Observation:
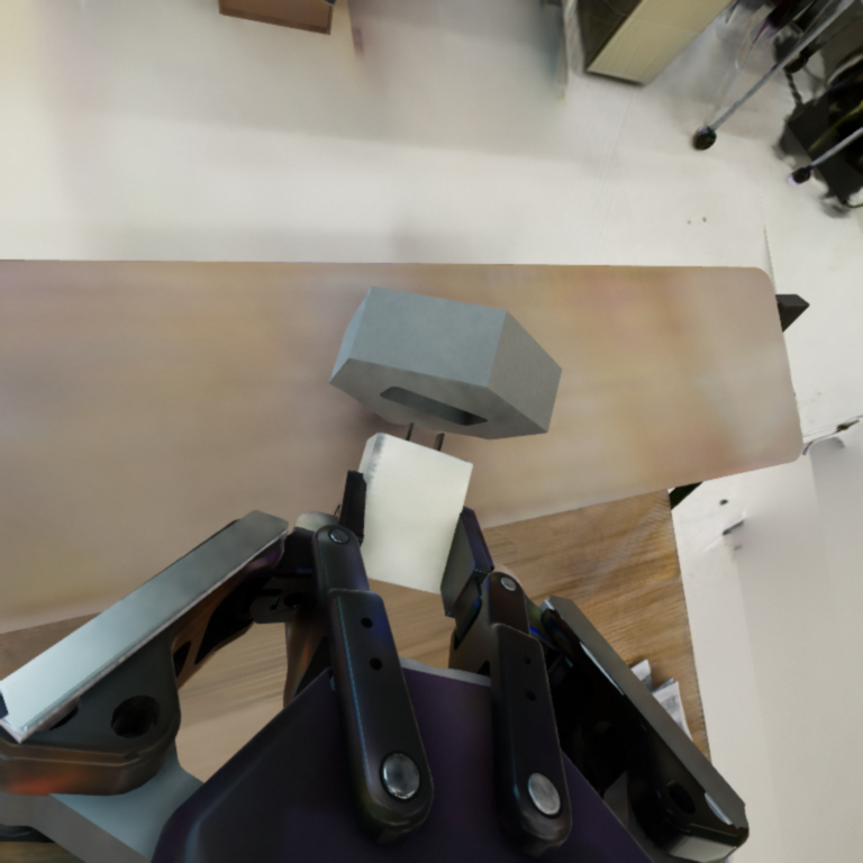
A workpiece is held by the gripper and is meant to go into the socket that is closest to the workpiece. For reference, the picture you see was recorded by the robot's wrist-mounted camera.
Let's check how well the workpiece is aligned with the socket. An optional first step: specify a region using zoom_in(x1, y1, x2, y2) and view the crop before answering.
zoom_in(190, 320, 530, 660)
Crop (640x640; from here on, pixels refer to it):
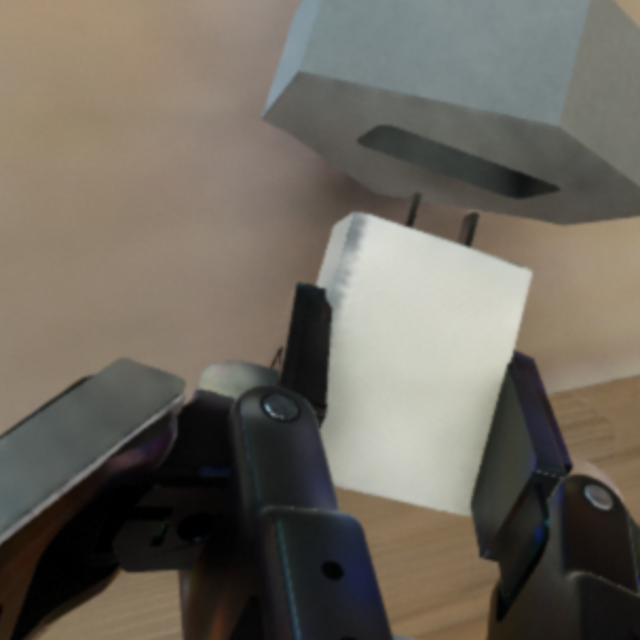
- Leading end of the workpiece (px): (443, 204)
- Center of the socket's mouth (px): (456, 165)
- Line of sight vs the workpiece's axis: 77°
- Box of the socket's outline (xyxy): [351, 122, 567, 200]
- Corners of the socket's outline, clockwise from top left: (351, 142), (383, 122), (567, 189), (515, 200)
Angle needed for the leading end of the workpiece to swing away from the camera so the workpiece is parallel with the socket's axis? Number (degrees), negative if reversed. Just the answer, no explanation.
-3
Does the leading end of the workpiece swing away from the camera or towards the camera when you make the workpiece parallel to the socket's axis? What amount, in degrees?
Towards, 3°
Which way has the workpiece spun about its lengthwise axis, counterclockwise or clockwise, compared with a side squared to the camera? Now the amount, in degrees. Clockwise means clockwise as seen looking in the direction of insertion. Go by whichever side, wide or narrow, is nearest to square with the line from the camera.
Clockwise, 16°
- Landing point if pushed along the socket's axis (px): (453, 168)
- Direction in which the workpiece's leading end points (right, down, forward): [0.25, -0.94, 0.23]
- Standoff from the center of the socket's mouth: 7.8 mm
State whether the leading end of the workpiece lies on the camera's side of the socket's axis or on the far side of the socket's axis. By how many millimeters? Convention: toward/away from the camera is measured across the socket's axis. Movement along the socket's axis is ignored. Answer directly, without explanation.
Far side, 3.6 mm
